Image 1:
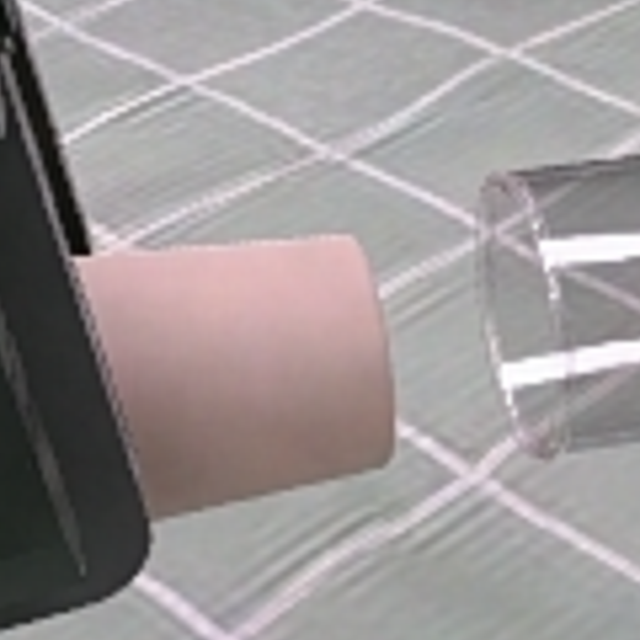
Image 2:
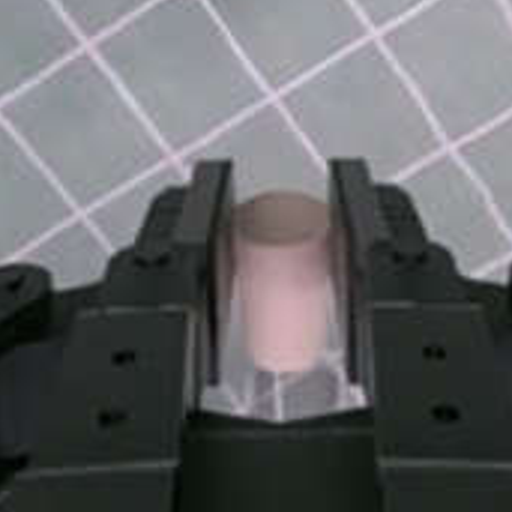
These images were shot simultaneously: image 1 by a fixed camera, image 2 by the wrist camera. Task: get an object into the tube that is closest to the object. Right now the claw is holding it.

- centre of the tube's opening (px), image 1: [512, 316]
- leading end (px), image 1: [371, 350]
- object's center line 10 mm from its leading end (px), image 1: [221, 373]
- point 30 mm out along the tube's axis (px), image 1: [68, 378]
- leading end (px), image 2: [284, 344]
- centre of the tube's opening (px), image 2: [294, 386]
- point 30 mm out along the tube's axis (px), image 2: [292, 254]
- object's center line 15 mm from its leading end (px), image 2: [283, 276]
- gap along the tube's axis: 10 mm
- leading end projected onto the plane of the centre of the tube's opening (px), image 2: [285, 387]
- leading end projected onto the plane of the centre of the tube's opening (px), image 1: [520, 329]
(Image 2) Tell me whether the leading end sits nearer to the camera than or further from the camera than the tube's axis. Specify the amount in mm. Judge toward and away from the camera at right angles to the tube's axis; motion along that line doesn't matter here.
0 mm
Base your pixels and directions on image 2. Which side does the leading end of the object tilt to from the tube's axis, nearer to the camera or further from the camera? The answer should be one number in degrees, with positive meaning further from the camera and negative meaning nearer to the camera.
-1
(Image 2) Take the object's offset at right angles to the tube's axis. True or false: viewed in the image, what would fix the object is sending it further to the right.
True
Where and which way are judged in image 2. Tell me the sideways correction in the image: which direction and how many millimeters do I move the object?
Right, 2 mm
